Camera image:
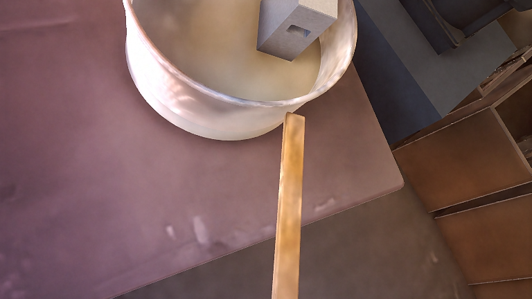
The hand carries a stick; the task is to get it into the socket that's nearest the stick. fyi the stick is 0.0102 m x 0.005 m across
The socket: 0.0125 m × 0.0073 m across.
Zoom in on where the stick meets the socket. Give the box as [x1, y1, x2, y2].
[200, 0, 460, 260]
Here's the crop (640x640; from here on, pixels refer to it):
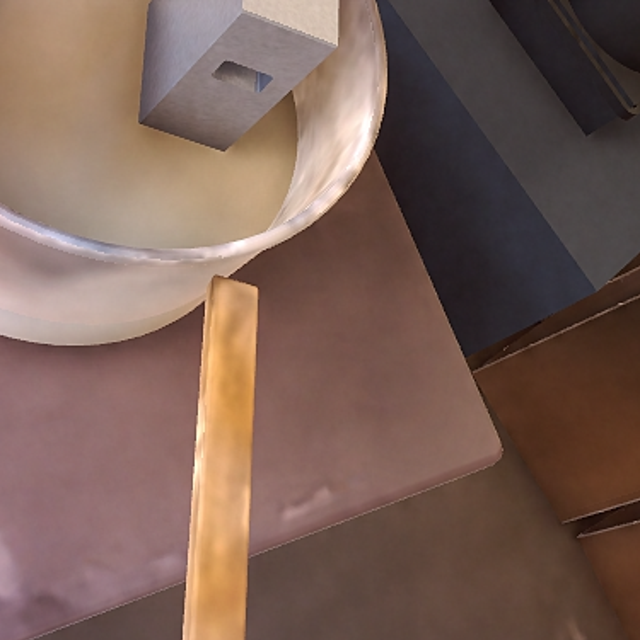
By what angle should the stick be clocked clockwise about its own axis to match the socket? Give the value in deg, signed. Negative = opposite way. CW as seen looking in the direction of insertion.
6
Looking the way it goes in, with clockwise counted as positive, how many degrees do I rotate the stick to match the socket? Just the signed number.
+6
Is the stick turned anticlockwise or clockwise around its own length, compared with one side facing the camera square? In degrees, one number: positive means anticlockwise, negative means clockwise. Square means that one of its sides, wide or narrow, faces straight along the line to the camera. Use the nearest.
-22
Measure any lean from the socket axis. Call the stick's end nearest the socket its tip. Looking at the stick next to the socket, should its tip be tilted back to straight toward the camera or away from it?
Its tip should be tilted back toward the camera.
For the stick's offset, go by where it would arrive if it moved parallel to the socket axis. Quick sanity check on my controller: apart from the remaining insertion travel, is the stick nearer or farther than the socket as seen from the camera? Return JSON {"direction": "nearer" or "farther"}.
{"direction": "farther"}
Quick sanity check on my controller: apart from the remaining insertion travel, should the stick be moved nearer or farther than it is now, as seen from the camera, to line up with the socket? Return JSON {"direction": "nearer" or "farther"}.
{"direction": "nearer"}
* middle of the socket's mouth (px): [242, 76]
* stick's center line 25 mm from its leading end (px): [227, 384]
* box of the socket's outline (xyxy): [209, 59, 275, 93]
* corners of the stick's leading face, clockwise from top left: [214, 272], [260, 286], [249, 299], [205, 286]
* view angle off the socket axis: 55°
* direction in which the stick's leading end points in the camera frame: [0.07, -0.81, 0.59]
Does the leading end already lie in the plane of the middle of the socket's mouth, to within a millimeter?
no
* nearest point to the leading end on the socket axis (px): [232, 282]
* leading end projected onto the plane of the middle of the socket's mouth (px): [242, 81]
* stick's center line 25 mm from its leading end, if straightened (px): [227, 398]
